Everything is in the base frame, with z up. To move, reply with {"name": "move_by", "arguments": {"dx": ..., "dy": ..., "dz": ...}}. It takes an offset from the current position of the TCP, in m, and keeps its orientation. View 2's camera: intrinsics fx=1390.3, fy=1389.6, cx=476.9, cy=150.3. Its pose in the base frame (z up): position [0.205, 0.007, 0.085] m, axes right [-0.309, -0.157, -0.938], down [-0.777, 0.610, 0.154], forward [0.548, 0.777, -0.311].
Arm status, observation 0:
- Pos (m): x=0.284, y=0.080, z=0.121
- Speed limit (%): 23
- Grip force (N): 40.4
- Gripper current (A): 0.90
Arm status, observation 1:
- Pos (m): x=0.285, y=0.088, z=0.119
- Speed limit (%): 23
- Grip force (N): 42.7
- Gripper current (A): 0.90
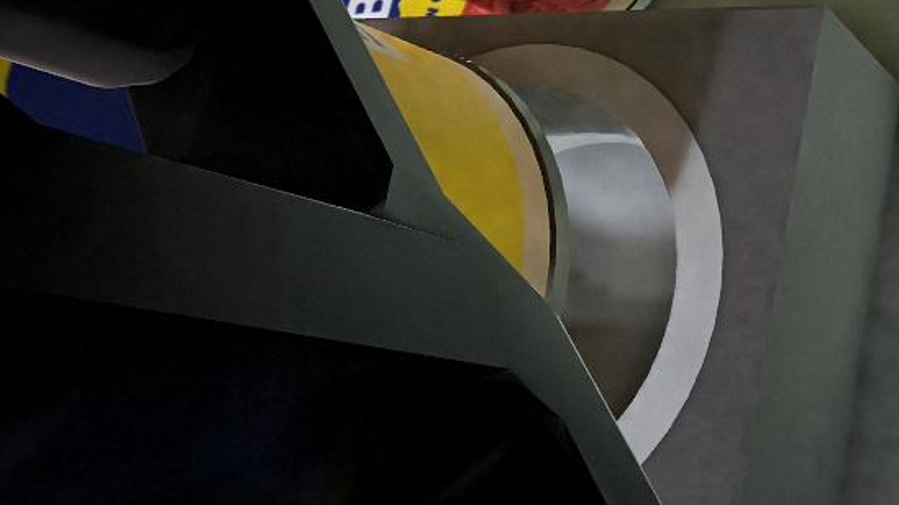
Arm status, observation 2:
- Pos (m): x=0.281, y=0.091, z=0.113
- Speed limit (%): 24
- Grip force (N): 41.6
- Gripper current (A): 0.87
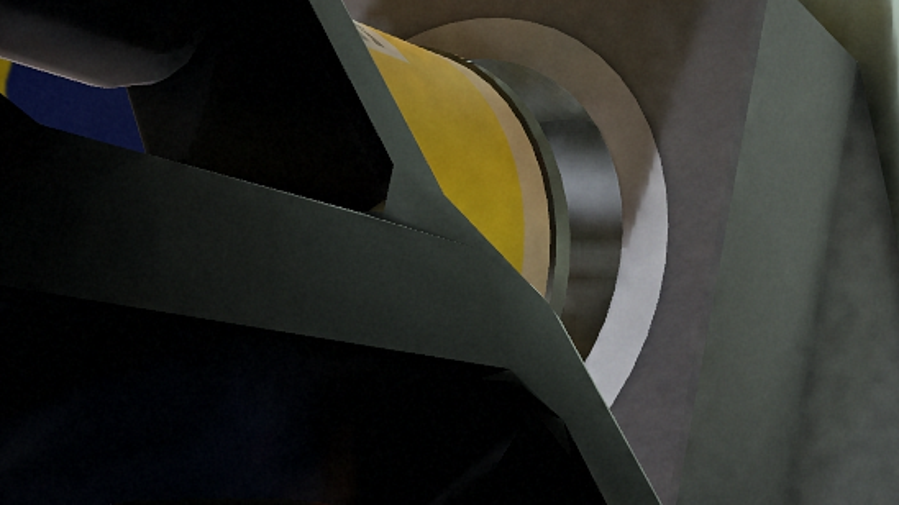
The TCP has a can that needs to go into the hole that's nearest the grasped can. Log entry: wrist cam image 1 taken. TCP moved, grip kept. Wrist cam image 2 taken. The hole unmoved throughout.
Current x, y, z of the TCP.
x=0.281, y=0.091, z=0.113
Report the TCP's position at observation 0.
x=0.284, y=0.080, z=0.121
